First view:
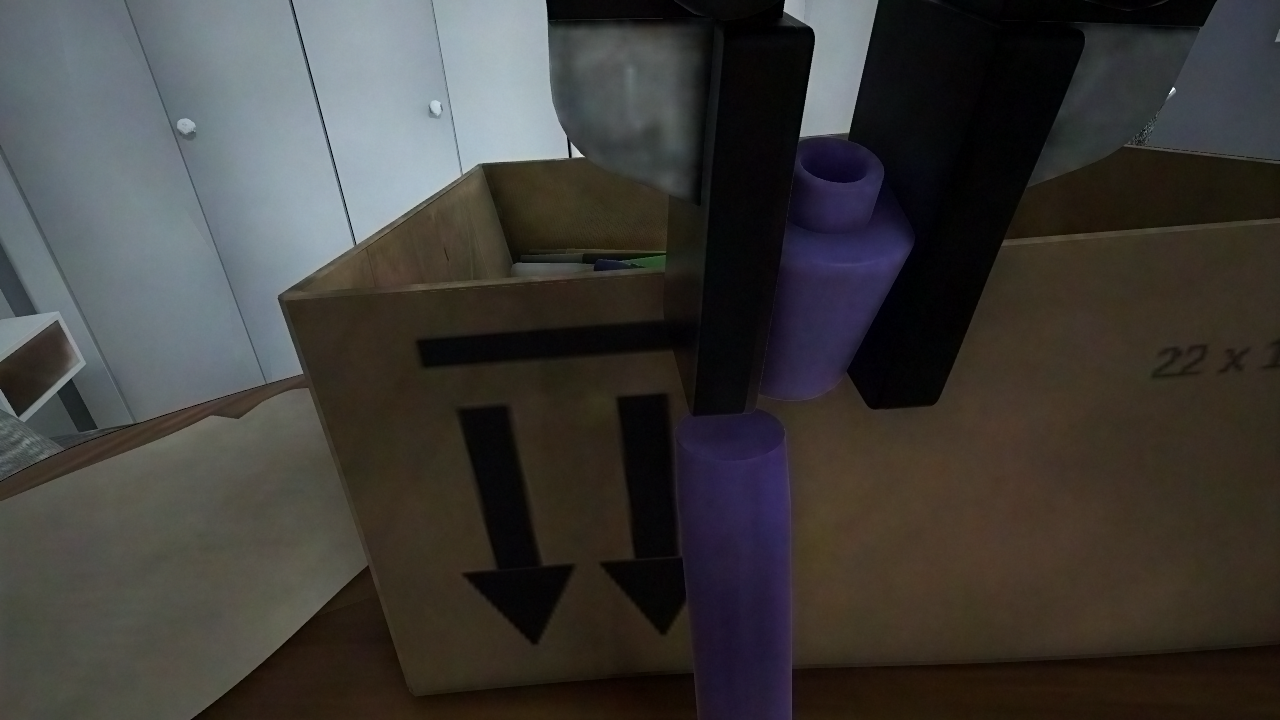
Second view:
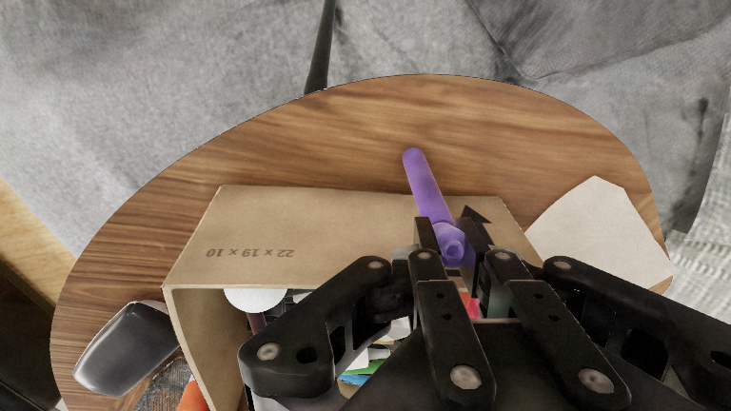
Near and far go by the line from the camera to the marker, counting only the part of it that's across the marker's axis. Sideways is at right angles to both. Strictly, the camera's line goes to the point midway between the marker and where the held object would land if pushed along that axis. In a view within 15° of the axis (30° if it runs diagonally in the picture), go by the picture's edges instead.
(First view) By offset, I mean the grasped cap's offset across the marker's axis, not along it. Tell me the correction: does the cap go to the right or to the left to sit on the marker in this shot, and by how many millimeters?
To the left, 6.5 millimeters
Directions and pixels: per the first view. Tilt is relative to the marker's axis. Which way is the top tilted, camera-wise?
Toward the camera.
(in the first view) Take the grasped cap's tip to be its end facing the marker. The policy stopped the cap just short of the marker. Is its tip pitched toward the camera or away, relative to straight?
Its tip is pitched away from the camera.
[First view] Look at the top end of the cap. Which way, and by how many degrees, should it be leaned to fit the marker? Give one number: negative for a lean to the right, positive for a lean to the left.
+9.8°
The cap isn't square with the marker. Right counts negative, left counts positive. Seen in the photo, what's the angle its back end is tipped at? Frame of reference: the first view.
-9.8°
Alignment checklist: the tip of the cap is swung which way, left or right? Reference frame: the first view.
left
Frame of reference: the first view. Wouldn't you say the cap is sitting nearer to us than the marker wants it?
Yes
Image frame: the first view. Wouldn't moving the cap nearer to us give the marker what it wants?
No
